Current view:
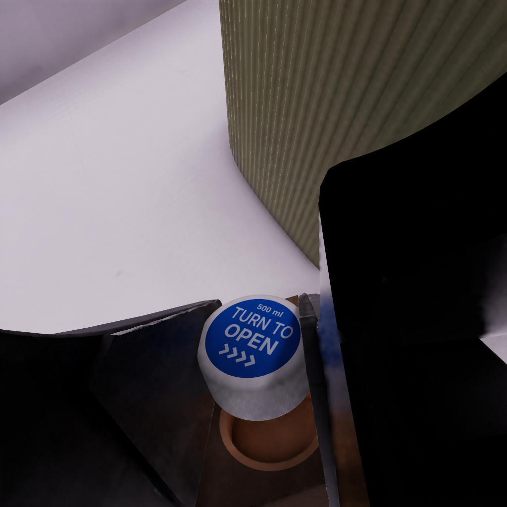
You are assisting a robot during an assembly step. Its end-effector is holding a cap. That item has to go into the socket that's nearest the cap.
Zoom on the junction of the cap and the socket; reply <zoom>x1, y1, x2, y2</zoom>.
<zoom>170, 257, 420, 507</zoom>
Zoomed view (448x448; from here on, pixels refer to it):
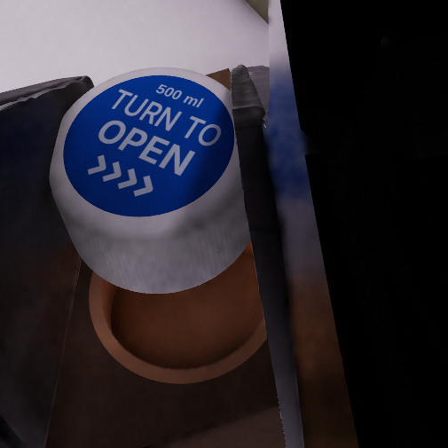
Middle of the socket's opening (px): (184, 280)
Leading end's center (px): (163, 197)
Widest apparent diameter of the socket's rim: 172 px
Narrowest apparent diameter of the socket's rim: 156 px
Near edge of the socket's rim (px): (205, 365)
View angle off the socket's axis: 33.4°
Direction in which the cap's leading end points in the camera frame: [0.16, 0.77, 0.62]
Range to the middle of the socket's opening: 13.4 cm
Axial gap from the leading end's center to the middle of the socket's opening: 30 mm
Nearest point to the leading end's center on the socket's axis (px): (157, 174)
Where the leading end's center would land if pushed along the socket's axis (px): (190, 304)

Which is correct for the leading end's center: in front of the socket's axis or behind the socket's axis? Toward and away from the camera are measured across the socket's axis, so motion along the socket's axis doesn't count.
In front

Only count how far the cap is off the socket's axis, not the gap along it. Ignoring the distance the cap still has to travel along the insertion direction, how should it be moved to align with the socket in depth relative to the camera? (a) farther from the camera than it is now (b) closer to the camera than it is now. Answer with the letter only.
a

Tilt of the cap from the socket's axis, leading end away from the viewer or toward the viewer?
Away
